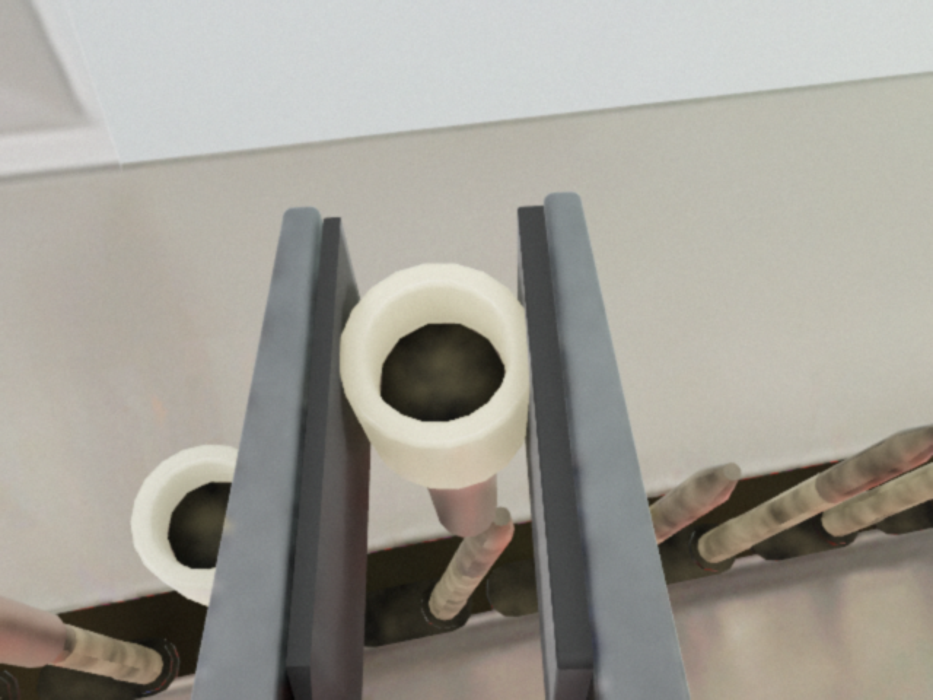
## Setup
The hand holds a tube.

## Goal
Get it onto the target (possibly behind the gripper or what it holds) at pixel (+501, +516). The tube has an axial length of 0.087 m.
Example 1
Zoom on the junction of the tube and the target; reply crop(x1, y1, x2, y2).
crop(390, 430, 540, 580)
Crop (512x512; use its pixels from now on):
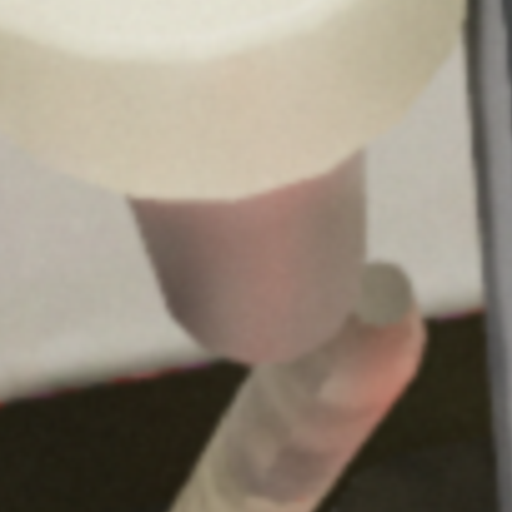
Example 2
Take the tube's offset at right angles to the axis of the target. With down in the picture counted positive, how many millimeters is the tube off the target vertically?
-0.7 mm
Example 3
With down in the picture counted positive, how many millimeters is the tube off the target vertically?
-0.7 mm
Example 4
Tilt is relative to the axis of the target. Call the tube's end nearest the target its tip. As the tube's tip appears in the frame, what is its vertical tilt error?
Tip tilted up
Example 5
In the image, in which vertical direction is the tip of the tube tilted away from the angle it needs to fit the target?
Up
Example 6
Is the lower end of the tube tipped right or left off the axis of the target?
Right
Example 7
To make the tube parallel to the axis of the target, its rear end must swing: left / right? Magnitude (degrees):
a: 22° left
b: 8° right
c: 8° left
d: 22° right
b
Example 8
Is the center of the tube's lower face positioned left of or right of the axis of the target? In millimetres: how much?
Left, 7.6 mm
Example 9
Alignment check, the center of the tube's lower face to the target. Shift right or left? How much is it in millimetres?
Right, 7.6 mm
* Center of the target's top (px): [380, 292]
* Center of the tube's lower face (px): [261, 260]
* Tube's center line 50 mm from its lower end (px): [218, 33]
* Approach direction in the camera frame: [-0.10, 0.38, 0.92]
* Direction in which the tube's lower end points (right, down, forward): [0.04, 0.36, 0.93]
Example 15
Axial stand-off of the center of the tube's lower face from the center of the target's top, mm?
Unclear from nearly end-on: probably 0 to 8 mm. A side view would settle it.
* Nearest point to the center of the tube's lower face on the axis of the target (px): [392, 274]
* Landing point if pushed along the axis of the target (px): [252, 278]
